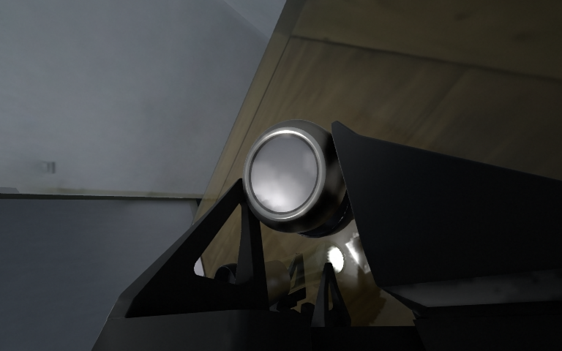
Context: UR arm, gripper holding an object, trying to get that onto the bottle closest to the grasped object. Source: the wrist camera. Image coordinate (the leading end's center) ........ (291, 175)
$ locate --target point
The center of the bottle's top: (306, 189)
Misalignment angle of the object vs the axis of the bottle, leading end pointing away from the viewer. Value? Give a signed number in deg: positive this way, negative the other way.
14.6
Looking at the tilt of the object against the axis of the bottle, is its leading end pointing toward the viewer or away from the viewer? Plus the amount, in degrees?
away, 14.6°
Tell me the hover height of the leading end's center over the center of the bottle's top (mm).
14.3 mm
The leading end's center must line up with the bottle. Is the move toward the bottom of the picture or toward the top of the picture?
down
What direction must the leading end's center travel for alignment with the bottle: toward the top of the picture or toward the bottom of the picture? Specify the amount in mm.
down, 6.9 mm
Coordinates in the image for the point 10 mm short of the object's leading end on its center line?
(282, 173)
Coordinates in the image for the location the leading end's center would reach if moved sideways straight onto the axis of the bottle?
(291, 187)
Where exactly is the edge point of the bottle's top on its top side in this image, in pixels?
(312, 142)
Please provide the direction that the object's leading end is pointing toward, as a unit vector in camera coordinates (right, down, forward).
[0.52, 0.12, 0.84]
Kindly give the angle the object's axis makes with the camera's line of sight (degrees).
29.3°
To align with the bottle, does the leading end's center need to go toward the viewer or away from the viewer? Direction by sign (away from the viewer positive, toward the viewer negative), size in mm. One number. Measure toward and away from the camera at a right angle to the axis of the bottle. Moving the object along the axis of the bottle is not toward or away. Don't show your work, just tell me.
-1.6
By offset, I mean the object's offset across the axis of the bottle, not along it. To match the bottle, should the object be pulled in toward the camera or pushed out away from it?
Pulled in
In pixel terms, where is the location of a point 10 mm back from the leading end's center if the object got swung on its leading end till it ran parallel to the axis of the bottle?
(278, 173)
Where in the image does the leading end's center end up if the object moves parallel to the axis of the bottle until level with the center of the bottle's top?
(306, 178)
